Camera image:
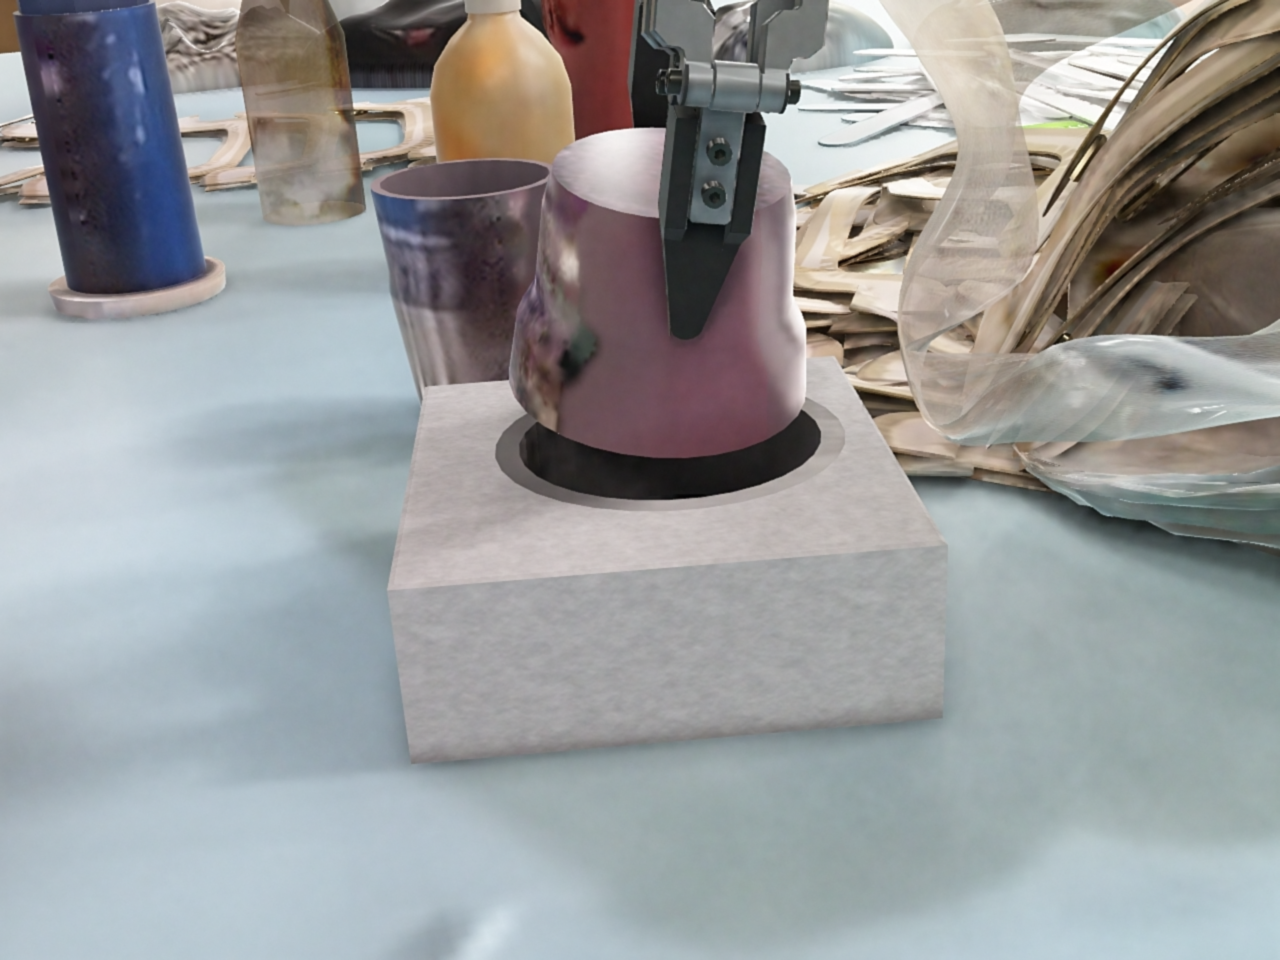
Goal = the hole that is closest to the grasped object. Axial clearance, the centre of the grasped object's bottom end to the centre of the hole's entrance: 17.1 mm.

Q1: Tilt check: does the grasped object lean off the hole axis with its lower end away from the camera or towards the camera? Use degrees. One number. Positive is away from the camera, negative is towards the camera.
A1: 10
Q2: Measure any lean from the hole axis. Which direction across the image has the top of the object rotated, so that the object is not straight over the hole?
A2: Right
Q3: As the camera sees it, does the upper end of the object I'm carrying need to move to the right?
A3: No
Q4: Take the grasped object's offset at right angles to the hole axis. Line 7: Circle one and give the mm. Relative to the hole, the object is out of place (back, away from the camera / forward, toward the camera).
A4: Back, away from the camera, 2.9 mm
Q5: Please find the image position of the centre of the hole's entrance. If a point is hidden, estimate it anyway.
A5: x=669, y=437
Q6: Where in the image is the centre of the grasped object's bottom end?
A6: x=657, y=377
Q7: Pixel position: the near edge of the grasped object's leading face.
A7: x=658, y=457
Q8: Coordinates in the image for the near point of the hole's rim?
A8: x=673, y=500
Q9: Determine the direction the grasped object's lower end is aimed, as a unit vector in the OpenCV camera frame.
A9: [-0.05, 0.83, 0.55]
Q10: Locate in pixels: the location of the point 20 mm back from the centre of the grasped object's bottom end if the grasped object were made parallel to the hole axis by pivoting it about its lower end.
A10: x=653, y=308
